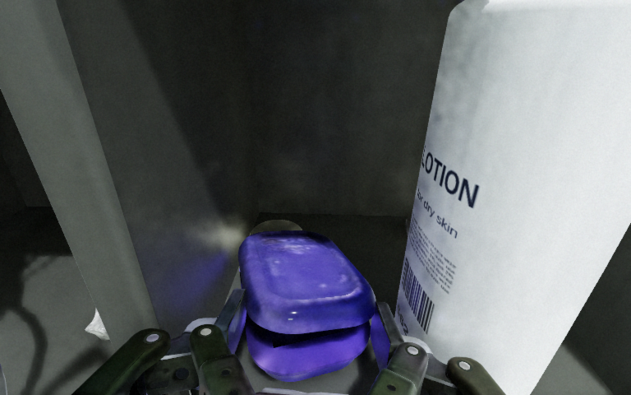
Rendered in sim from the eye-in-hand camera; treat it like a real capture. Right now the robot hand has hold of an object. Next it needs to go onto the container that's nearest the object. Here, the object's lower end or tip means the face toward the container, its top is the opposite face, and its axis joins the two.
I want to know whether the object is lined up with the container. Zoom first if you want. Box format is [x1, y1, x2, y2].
[100, 75, 420, 395]
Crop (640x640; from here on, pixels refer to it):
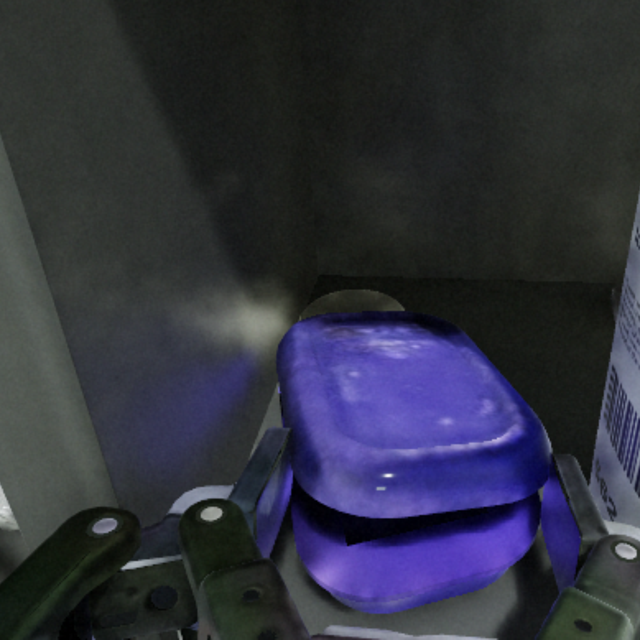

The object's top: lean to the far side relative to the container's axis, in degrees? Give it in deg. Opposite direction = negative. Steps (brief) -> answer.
Lower end at (397, 398)
10 mm back along its center line: (399, 370)
If it were straight, that would be at (397, 374)
The difference has a component of 4.6 px to the far side
At about 2.05 px/mm, that's 4.6 / 2.05 = 2.2 mm
Its top leans asin(2.2 / 10) = 13° that way, so its lower end points to the near side
Answer: 13

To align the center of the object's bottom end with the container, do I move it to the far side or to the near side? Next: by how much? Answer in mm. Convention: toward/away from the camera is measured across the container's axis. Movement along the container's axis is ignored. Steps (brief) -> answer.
Lower end at (397, 398), container at (396, 432)
Gap along the axis ≈ 15.1 mm
Pushed straight on, it lands at (398, 433)
Its miss has a component of 1.1 px to the near side
Scale that way ≈ 2.21 px/mm
Offset = 1.1 / 2.21 = 0.5 mm
Answer: far side, 0.5 mm

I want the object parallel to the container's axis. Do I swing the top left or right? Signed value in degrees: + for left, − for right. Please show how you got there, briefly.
Lower end at (397, 398)
10 mm back along its center line: (399, 370)
If it were straight, that would be at (397, 374)
The difference has a component of 2.8 px right
At about 3.17 px/mm, that's 2.8 / 3.17 = 0.9 mm
Its top leans asin(0.9 / 10) = 5° that way, so its lower end points left
Answer: 5
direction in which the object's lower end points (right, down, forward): [-0.09, 0.96, 0.25]
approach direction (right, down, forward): [-0.01, 0.88, 0.47]
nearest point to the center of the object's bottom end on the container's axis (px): (395, 397)
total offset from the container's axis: 0.8 mm
